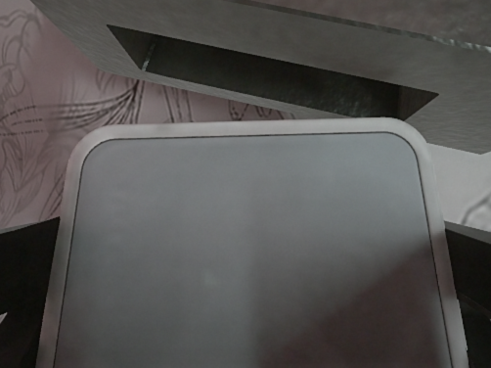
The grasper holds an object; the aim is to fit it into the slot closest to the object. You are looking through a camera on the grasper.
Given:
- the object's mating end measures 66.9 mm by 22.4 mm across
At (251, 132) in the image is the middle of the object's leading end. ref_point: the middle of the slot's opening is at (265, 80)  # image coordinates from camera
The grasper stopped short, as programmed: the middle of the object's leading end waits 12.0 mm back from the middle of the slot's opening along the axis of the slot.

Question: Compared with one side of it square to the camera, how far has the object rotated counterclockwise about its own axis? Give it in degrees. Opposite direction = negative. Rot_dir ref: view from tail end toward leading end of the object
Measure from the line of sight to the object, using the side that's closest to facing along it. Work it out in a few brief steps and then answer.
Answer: Across its leading end, its midline runs from (113, 135) to (389, 128)
Square to the camera, that would run from (110, 134) to (387, 129)
So it's rolled about 2° counterclockwise
Answer: +2

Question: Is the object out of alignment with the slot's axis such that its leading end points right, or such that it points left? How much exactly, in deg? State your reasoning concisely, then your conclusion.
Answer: Leading end at (251, 132)
30 mm back along its center line: (253, 288)
If it were straight, that would be at (213, 285)
The difference has a component of 40.2 px right
At about 5.33 px/mm, that's 40.2 / 5.33 = 7.5 mm
Its tail end leans asin(7.5 / 30) = 14° that way, so its leading end points left
Answer: left, 14°

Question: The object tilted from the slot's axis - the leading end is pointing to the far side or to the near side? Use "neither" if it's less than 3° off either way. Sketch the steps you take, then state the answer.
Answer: If it were straight, the object would be seen about 76° from end-on
It's seen about 78° from end-on
Its tail end leans 78 - 76 = 2° to the far side, so its leading end points to the near side
Answer: neither

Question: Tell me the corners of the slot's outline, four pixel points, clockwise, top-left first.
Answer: (104, 23), (440, 93), (396, 127), (140, 71)

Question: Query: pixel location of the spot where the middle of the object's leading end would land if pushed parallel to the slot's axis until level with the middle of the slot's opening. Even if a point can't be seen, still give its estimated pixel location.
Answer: (263, 82)
